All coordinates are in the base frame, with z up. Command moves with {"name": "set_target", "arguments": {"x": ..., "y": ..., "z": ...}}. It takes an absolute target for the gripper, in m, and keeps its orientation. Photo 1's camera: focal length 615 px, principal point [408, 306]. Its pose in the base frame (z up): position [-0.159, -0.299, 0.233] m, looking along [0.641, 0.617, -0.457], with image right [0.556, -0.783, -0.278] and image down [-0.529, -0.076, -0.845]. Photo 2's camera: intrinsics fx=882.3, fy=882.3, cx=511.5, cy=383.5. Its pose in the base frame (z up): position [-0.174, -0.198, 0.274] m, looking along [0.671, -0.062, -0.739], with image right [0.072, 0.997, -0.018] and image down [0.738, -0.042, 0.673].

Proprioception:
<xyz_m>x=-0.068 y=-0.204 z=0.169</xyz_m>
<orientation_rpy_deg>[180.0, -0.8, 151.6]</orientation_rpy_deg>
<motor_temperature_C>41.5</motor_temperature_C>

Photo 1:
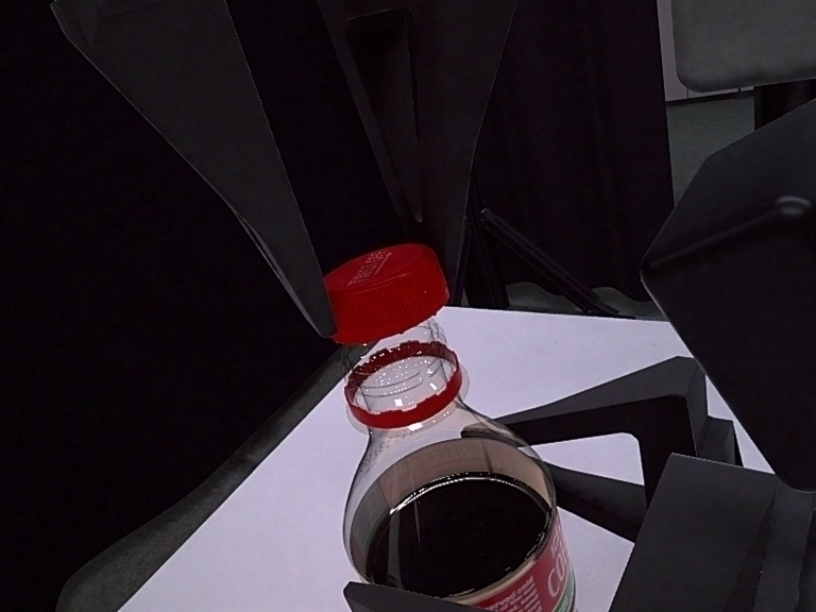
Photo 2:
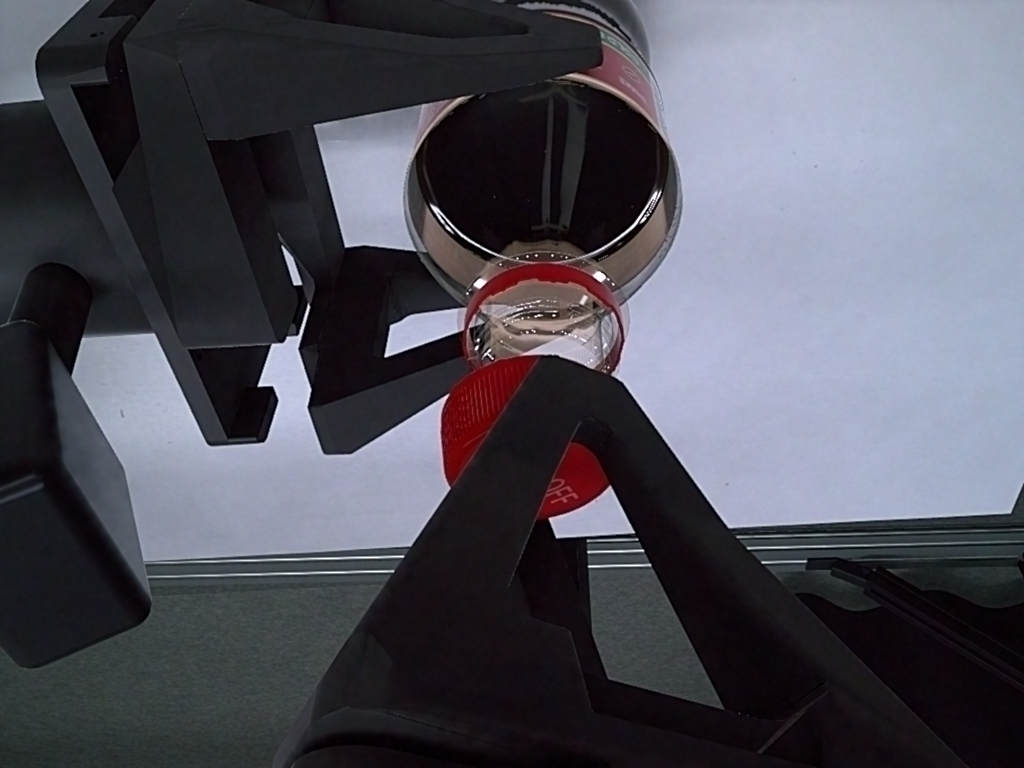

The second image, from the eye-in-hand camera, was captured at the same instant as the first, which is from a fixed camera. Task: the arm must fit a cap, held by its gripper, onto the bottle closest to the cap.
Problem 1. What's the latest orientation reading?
[180.0, -0.8, 151.6]
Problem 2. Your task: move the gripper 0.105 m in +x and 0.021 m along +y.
{"name": "set_target", "arguments": {"x": 0.037, "y": -0.183, "z": 0.169}}
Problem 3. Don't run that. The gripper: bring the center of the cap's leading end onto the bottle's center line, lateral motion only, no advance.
{"name": "set_target", "arguments": {"x": -0.069, "y": -0.201, "z": 0.169}}
